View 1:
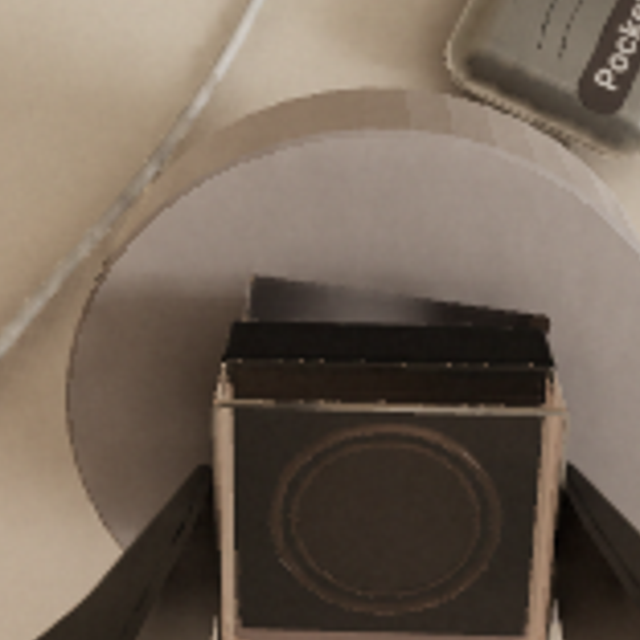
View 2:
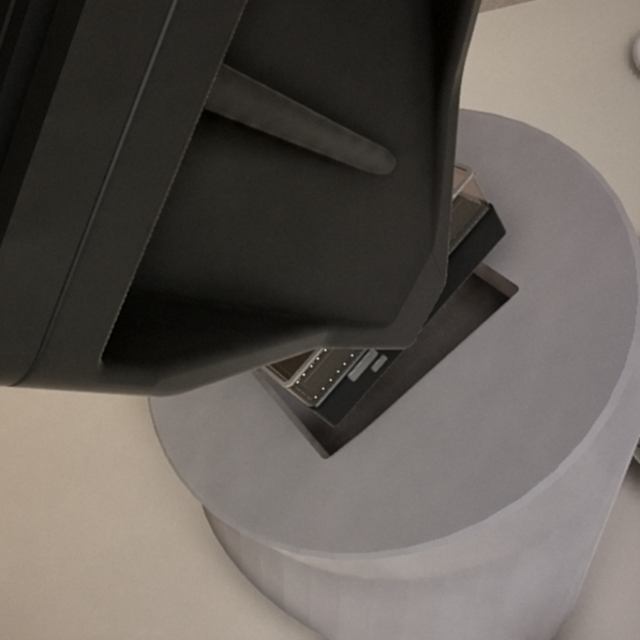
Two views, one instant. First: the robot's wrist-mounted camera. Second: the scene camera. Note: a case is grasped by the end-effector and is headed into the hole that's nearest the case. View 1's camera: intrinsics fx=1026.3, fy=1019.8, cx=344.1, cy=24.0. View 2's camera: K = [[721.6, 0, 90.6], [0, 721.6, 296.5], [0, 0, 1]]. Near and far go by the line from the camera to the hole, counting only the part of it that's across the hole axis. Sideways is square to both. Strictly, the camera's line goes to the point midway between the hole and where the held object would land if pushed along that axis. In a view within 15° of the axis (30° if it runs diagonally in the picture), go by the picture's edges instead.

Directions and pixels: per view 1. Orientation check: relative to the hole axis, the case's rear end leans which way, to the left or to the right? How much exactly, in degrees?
0°

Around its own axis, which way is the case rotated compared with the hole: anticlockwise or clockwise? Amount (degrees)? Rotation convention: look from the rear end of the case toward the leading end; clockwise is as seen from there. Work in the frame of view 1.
anticlockwise, 8°

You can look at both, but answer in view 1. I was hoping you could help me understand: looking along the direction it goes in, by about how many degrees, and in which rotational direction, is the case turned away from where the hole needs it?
8° counterclockwise

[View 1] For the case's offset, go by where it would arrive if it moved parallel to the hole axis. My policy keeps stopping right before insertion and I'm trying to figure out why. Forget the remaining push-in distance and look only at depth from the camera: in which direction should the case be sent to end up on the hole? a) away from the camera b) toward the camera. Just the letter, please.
a
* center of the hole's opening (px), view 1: [379, 423]
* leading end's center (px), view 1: [383, 452]
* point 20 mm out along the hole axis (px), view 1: [381, 524]
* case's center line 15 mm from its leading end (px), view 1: [385, 534]
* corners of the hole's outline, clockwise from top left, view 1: [250, 274], [554, 317], [497, 560], [216, 522]
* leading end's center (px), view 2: [331, 276]
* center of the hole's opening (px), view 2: [341, 306]
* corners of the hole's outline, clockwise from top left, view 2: [206, 319], [354, 176], [523, 289], [326, 463]
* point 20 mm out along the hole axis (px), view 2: [294, 255]
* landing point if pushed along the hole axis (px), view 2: [351, 299]
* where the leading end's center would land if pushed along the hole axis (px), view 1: [382, 410]

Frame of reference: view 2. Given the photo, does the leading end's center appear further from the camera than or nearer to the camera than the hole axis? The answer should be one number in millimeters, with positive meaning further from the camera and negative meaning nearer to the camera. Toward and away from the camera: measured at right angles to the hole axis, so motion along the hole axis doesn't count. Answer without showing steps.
0.0
